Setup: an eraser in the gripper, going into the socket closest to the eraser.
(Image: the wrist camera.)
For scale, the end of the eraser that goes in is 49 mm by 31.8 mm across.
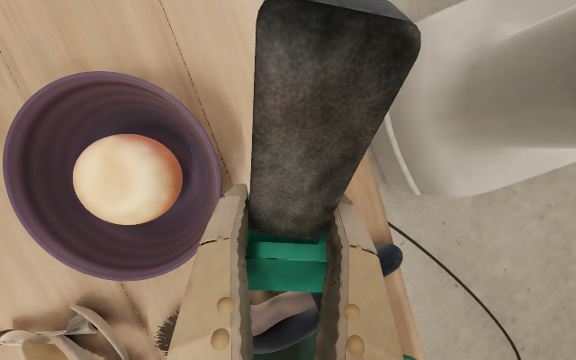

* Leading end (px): [284, 218]
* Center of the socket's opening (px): [283, 223]
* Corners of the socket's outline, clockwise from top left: [251, 205], [315, 209], [319, 244], [244, 241]
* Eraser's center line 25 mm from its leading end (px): [289, 197]
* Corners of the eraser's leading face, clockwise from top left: [257, 197], [312, 204], [313, 241], [251, 234]
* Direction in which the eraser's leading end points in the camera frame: [-0.15, 0.65, 0.75]
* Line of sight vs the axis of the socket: 40°
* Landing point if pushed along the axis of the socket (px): [283, 222]
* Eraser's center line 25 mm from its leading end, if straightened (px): [286, 192]

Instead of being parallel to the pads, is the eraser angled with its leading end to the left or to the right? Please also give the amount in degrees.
5° left

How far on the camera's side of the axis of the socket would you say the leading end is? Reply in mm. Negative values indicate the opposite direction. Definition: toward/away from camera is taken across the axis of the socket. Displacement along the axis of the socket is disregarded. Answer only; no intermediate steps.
-1.6

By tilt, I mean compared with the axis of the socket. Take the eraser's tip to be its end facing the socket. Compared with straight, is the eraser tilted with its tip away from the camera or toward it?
It's tilted with its tip away from the camera.

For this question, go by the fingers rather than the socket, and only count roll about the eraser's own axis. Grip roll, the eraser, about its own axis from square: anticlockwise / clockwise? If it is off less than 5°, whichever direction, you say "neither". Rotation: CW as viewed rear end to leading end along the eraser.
neither

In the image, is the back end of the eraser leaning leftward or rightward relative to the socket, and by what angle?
Rightward, 5°

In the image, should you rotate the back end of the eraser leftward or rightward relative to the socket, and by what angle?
Leftward, 5°

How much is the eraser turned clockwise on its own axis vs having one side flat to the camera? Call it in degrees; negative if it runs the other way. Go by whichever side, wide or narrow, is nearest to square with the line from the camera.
-9
